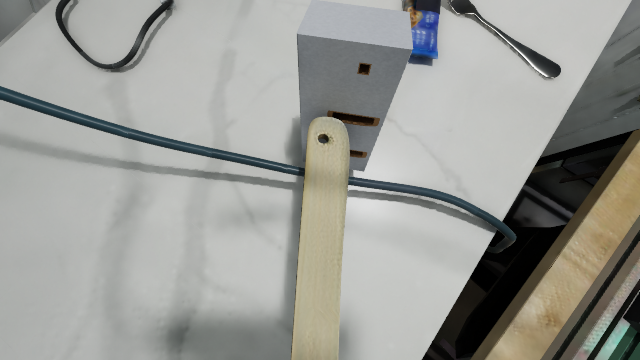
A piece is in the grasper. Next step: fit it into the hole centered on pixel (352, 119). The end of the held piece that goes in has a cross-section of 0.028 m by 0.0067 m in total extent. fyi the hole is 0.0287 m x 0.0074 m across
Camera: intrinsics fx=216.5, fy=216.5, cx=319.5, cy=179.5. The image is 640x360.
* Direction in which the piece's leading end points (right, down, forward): [0.05, -0.93, 0.37]
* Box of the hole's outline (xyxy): [332, 112, 374, 125]
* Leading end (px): (328, 119)
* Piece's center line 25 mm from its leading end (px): (327, 150)
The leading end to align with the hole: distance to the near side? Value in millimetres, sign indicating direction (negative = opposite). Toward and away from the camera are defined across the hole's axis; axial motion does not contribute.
1
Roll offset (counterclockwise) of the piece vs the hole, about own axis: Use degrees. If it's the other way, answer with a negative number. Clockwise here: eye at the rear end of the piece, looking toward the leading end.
-6.5
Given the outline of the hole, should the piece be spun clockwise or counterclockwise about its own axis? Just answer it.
Counterclockwise
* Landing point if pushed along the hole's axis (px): (329, 116)
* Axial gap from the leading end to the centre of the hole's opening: 2 mm
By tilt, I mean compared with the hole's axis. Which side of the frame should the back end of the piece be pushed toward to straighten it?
Left
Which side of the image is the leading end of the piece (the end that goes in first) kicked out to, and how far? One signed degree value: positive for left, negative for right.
7.4°
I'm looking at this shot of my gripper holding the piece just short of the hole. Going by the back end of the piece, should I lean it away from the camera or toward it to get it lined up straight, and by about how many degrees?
Toward the camera, 9.8°
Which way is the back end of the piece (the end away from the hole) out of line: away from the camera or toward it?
Away from the camera
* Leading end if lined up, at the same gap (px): (352, 121)
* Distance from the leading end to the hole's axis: 16 mm
